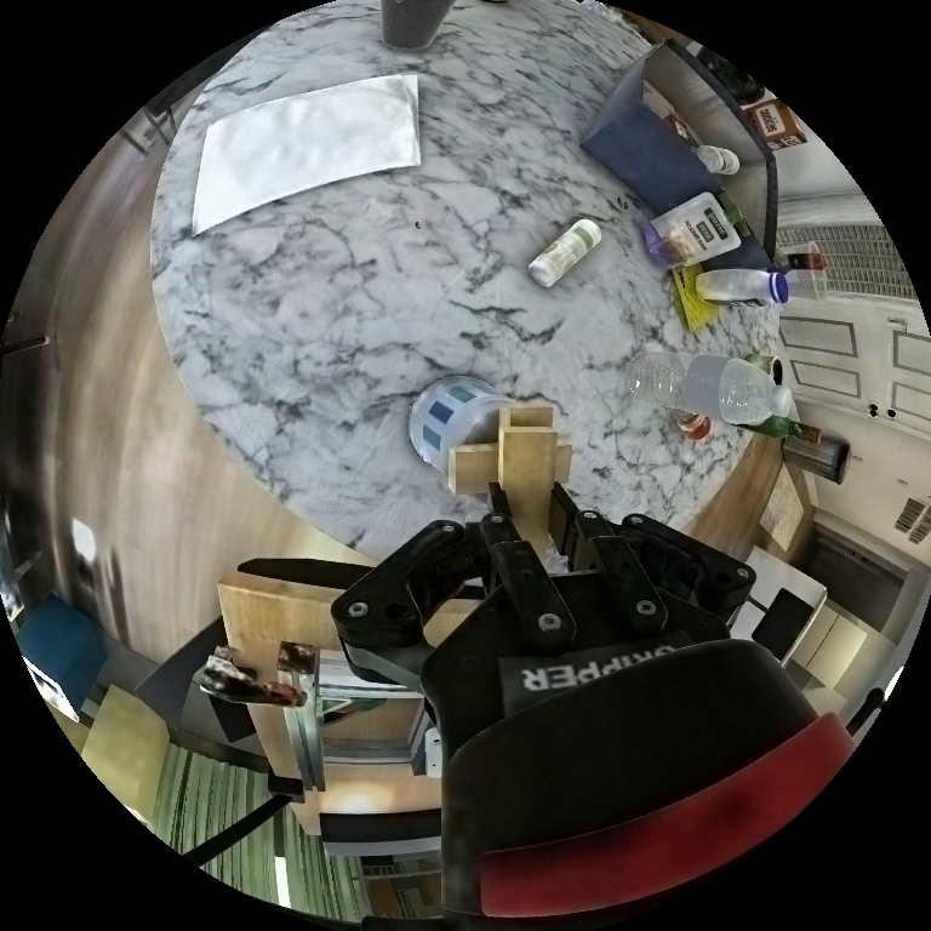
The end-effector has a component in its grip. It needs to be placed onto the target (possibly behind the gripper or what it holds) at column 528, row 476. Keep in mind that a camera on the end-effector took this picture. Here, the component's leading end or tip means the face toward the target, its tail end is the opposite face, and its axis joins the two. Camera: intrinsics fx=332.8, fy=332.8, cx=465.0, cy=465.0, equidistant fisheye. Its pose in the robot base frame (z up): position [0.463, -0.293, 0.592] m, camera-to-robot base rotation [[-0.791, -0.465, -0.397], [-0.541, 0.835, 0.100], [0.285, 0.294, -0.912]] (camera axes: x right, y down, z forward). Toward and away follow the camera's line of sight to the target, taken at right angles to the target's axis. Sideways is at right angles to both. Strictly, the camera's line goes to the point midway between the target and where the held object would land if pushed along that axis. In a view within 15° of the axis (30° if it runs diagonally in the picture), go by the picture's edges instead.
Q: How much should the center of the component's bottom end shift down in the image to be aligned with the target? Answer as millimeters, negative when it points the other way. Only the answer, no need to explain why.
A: -10.8

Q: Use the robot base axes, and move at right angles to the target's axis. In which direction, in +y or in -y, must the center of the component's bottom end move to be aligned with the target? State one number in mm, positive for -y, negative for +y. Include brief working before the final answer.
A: Move down in the image ≈ -10.8 mm, along [0.10, 1.00, 0.00]
Move away from the camera ≈ 0.2 mm, along [-1.00, 0.10, 0.00]
y: -10.8 × 1.0 + 0.2 × 0.1 = -10.8 mm
So: 10.8

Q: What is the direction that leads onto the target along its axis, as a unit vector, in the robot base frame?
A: [0.00, 0.00, -1.00]

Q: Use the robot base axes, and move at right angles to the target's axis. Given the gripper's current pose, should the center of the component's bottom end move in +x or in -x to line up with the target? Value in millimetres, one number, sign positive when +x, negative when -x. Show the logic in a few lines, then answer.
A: Move down in the image ≈ -10.8 mm, along [0.10, 1.00, 0.00]
Move away from the camera ≈ 0.2 mm, along [-1.00, 0.10, 0.00]
x: -10.8 × 0.1 + 0.2 × -1.0 = -1.3 mm
So: -1.3

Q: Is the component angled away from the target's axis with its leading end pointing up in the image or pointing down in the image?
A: up

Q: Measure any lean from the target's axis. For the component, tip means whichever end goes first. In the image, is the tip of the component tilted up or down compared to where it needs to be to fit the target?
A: up

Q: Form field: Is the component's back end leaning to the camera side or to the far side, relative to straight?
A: The back end leans 12° to the camera side.

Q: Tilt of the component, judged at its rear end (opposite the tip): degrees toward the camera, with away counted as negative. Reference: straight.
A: 12°
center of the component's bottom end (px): (521, 497)
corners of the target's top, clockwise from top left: (509, 407), (554, 407), (542, 534), (502, 541)
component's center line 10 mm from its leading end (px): (525, 505)
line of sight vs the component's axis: 25 deg
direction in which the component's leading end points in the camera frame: [-0.03, -0.29, 0.96]
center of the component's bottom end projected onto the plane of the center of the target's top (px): (515, 492)
